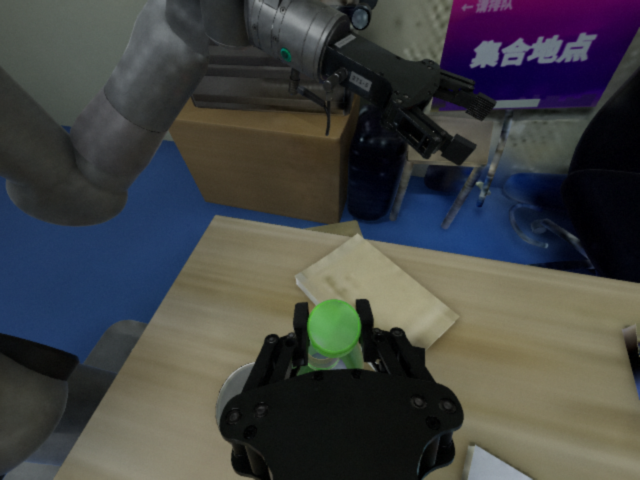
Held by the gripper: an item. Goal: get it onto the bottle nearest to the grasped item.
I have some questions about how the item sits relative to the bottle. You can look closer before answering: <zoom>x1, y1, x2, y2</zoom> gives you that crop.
<zoom>240, 270, 370, 400</zoom>
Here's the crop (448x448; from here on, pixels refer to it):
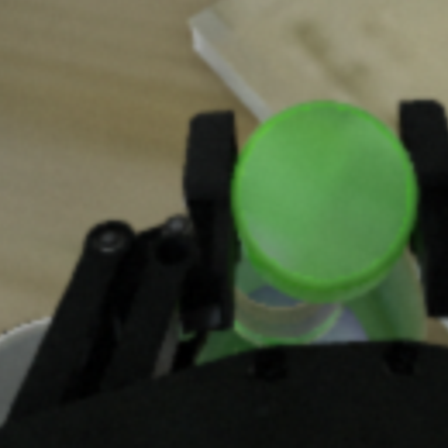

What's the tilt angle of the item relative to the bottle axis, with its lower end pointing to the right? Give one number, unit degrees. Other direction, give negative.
1

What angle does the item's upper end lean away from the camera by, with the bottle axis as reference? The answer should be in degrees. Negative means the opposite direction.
-8

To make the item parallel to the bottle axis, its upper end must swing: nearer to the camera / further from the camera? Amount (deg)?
8° further

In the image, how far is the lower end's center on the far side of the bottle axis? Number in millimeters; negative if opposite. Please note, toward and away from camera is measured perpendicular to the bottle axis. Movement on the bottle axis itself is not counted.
1.9

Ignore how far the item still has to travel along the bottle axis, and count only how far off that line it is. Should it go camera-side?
Yes.
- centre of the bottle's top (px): [280, 243]
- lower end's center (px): [322, 209]
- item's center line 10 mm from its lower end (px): [322, 198]
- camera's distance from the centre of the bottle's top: 18.6 cm
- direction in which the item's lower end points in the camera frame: [0.05, 0.47, 0.88]
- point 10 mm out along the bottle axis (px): [278, 225]
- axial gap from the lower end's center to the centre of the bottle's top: 11.2 mm
